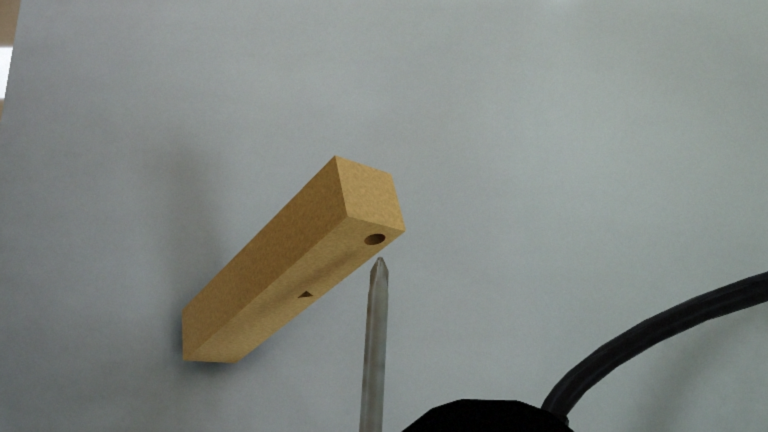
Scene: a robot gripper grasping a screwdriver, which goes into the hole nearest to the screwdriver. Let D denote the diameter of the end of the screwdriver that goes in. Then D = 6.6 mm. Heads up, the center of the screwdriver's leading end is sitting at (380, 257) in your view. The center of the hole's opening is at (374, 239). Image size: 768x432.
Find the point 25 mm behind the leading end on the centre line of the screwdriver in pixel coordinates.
(376, 330)
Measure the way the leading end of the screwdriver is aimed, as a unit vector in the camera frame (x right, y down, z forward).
[0.05, -0.86, 0.50]
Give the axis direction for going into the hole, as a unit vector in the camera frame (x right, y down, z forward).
[-0.20, -0.83, 0.52]
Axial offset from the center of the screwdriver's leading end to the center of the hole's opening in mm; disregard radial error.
8.4 mm
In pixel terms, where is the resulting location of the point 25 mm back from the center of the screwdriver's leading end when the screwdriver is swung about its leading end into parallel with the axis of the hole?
(396, 328)
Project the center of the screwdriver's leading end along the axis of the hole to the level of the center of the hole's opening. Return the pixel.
(375, 236)
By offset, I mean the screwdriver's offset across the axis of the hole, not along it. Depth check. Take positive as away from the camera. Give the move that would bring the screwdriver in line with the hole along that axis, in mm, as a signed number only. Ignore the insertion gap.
+1.9
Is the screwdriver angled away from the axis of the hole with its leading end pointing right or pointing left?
right
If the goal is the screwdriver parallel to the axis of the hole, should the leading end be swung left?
yes
